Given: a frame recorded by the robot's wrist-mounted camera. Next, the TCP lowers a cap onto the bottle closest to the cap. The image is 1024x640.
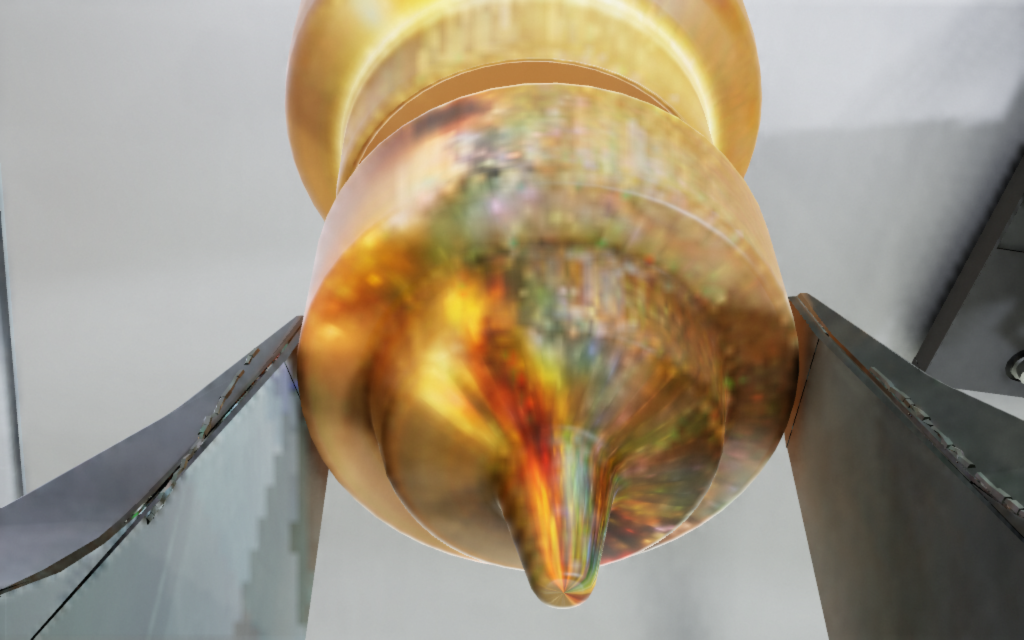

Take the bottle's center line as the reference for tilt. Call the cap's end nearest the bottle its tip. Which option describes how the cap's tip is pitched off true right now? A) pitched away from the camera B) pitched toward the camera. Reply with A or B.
A
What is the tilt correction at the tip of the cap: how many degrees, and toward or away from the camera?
5° toward the camera
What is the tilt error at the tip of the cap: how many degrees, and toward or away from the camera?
5° away from the camera
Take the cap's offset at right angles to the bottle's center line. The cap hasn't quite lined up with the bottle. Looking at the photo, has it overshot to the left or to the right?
It has overshot to the right.
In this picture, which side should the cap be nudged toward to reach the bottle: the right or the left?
It should be nudged toward the left.
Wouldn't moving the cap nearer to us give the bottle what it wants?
Yes
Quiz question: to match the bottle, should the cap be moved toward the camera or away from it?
Toward it
